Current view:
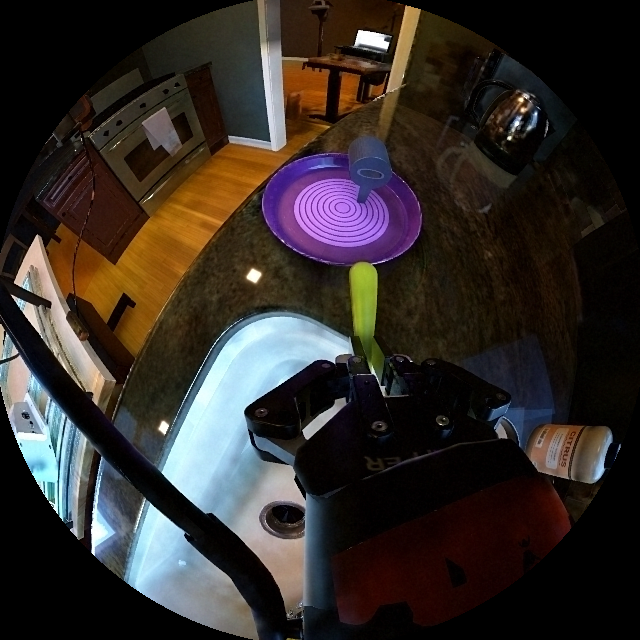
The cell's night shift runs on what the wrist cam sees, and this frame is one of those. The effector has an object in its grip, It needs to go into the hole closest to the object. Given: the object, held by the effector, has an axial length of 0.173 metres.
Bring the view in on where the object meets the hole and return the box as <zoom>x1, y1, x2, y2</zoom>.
<zoom>220, 150, 460, 390</zoom>
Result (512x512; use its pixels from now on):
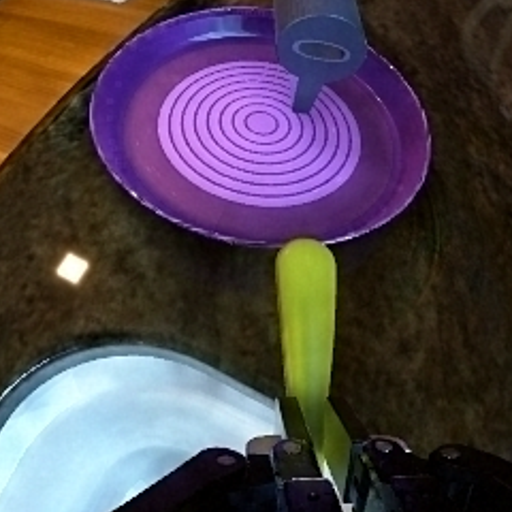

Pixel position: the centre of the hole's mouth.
x=321, y=51

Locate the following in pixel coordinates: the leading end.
x=305, y=238

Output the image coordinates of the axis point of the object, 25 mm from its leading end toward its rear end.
x=306, y=303

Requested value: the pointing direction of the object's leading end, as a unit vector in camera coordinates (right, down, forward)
[0.01, -1.00, 0.03]

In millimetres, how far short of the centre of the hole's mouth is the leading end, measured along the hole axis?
113.1 mm

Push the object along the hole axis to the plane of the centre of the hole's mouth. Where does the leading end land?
x=294, y=52

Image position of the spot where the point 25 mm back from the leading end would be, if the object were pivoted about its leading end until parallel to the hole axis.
x=306, y=299

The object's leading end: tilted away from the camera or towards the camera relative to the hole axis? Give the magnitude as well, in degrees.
14 degrees towards

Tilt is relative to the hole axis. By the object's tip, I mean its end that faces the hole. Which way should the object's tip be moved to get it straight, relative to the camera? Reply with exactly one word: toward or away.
away

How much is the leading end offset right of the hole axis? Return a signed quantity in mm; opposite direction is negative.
-13.6

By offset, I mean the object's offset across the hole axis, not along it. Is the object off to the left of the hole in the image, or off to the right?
It's off to the left.
